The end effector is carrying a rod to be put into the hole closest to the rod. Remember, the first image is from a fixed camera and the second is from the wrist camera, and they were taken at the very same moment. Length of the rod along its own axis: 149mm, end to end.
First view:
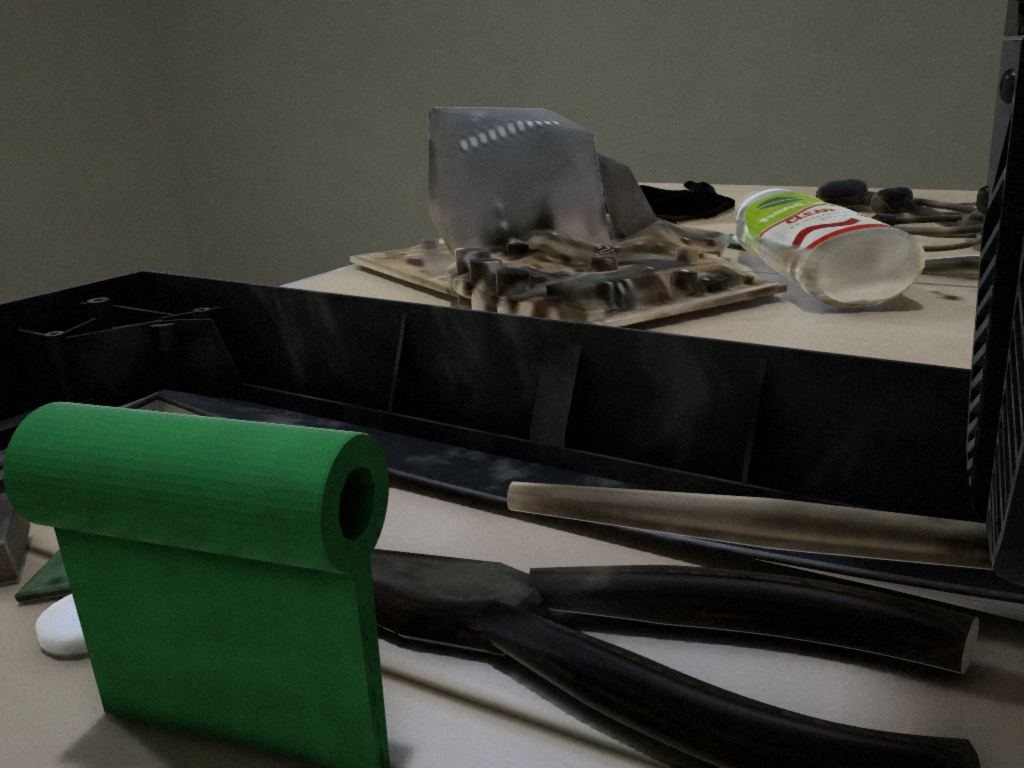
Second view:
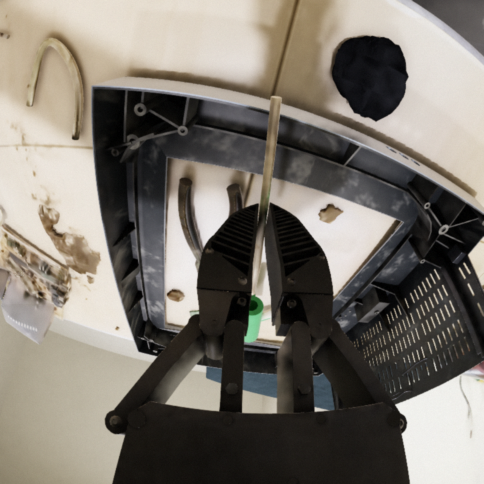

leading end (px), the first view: [511, 495]
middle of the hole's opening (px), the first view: [357, 502]
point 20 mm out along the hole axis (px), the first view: [475, 518]
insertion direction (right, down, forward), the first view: [-0.94, -0.07, 0.33]
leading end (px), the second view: [252, 293]
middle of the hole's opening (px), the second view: [251, 305]
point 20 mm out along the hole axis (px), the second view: [252, 292]
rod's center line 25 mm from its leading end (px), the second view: [255, 274]
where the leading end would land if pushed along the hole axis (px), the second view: [250, 309]
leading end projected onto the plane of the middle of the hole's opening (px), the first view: [356, 477]

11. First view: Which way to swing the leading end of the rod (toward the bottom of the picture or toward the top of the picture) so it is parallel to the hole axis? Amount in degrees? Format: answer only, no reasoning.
up, 1 deg

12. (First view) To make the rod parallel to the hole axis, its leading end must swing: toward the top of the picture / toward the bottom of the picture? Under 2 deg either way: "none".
none

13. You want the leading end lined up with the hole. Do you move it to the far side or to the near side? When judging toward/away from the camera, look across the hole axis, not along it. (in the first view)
far side

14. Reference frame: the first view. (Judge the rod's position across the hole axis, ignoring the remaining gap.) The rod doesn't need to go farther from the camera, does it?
Yes, it does.

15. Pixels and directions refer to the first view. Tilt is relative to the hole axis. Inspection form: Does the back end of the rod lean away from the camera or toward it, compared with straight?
The back end leans 2° toward the camera.

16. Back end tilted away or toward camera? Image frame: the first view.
toward

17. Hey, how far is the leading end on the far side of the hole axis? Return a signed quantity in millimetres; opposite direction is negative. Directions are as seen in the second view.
-4
